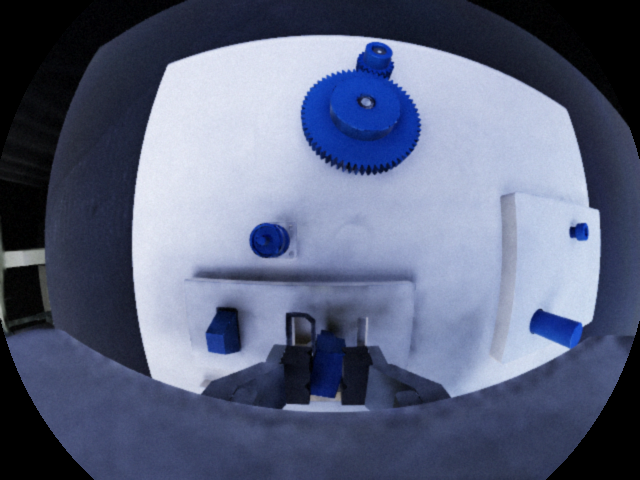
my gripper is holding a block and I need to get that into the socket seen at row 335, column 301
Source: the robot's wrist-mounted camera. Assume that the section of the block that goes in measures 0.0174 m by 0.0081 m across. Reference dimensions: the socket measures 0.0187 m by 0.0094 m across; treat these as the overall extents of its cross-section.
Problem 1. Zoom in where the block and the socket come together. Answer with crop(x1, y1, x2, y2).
crop(280, 310, 390, 420)
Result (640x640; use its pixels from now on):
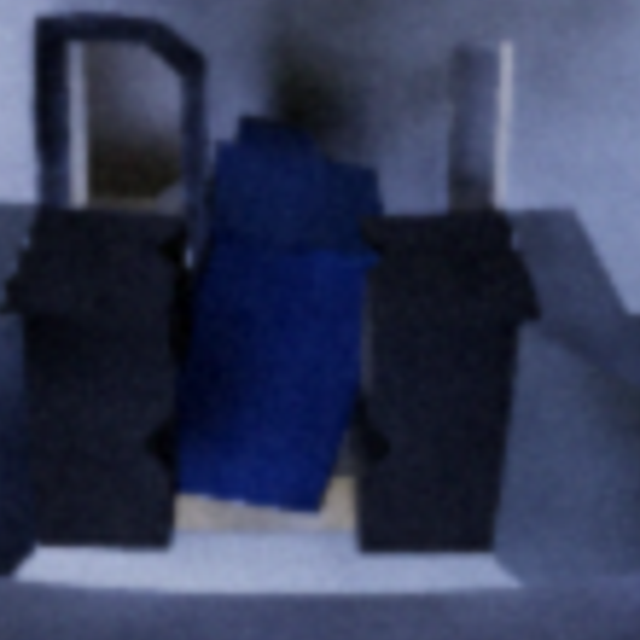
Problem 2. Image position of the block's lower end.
(267, 218)
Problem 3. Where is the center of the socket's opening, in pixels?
(125, 148)
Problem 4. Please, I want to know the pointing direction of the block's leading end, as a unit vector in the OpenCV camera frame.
[0.03, 0.03, 1.00]
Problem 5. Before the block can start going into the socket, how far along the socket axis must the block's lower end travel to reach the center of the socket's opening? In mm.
2 mm
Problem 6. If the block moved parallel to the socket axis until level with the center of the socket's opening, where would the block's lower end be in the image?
(267, 208)
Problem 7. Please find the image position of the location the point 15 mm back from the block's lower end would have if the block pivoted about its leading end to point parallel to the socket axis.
(269, 310)
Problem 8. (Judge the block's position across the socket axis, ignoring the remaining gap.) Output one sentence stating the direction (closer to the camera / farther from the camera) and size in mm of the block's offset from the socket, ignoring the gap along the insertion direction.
The block is 4 mm farther from the camera.
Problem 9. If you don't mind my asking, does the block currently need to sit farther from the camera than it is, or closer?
closer
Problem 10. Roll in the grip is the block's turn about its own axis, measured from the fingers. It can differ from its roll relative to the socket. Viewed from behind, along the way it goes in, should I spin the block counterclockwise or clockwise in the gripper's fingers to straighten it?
counterclockwise
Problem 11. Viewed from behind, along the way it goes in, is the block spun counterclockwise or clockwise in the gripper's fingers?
clockwise
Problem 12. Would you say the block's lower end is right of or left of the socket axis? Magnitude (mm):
12 mm right
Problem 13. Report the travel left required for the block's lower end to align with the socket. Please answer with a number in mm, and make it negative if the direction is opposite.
+12
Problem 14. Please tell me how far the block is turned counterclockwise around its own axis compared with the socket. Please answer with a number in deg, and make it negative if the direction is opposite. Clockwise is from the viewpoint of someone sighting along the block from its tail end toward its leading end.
-11
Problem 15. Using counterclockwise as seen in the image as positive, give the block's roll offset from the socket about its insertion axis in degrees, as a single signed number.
-11
